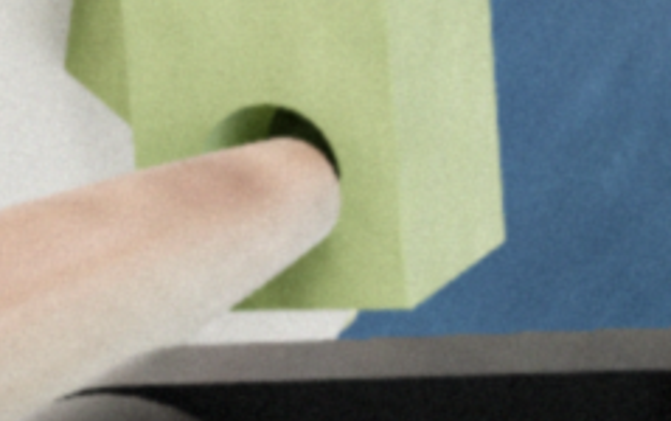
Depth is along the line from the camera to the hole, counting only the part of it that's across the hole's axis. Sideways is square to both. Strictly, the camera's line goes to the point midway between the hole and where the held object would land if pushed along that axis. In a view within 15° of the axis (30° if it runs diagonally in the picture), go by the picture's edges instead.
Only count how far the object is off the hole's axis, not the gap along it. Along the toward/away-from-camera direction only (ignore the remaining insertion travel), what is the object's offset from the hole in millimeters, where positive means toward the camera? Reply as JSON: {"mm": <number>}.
{"mm": 2.7}
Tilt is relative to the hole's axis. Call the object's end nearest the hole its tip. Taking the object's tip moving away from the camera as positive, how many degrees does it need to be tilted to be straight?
7°
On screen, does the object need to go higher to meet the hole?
Yes
